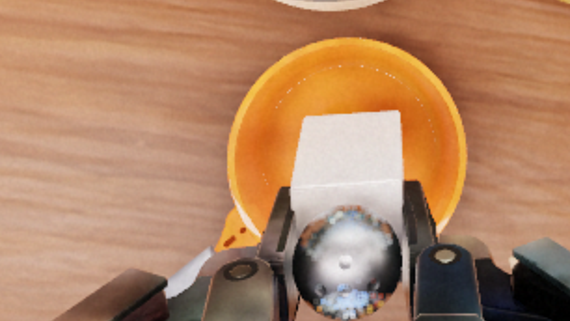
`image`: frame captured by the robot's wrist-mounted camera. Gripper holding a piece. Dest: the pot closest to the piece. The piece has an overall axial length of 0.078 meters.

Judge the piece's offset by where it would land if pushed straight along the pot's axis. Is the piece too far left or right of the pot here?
right
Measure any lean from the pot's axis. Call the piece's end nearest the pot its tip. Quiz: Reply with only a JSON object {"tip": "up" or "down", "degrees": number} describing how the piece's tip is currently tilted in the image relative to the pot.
{"tip": "up", "degrees": 14}
